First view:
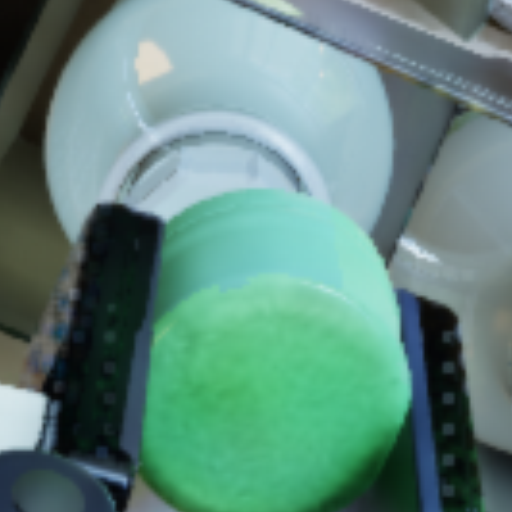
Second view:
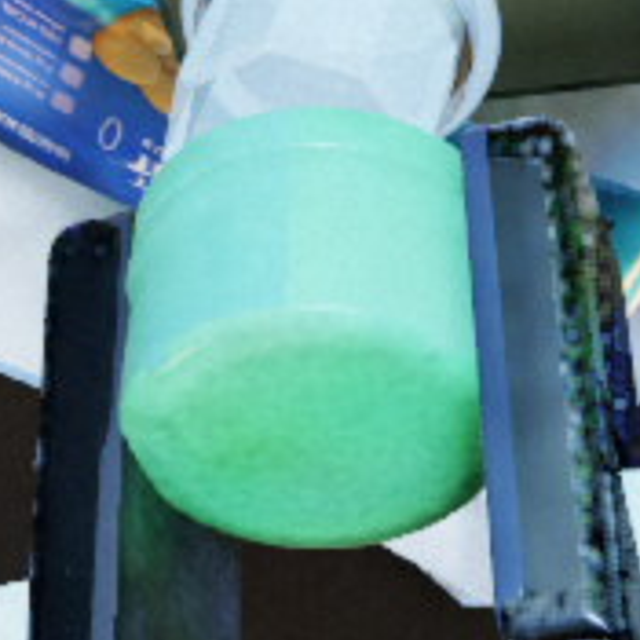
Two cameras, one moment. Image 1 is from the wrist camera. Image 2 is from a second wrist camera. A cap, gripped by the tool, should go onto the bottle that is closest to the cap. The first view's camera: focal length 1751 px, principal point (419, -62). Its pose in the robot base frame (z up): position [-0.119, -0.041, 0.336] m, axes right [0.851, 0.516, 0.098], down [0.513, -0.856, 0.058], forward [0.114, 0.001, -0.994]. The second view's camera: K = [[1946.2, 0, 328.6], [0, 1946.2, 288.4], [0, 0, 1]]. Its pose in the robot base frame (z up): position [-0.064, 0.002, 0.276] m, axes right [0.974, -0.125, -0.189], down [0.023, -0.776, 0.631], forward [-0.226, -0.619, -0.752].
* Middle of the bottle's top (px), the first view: (210, 268)
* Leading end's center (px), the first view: (256, 314)
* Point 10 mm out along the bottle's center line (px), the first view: (208, 294)
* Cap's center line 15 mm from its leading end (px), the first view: (265, 396)
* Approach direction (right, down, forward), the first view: [-0.10, -0.06, 0.99]
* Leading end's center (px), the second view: (321, 243)
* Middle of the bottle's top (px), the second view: (294, 154)
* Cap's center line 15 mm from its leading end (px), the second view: (315, 413)
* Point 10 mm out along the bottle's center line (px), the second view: (265, 236)
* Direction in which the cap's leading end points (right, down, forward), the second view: [0.02, -0.74, 0.67]
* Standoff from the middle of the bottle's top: 12 mm
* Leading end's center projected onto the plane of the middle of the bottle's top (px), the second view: (353, 142)
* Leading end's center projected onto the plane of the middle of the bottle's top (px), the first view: (255, 281)

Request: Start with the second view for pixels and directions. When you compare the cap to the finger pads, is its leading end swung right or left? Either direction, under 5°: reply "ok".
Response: ok

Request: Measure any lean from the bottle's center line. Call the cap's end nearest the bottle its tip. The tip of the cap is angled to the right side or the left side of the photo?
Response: It is angled to the left side.

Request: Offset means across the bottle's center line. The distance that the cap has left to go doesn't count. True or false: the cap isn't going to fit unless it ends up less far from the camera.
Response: False

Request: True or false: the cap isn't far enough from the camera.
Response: True

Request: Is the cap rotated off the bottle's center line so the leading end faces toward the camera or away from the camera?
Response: Toward

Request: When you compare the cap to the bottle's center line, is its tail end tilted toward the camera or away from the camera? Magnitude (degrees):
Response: Away, 5.1°
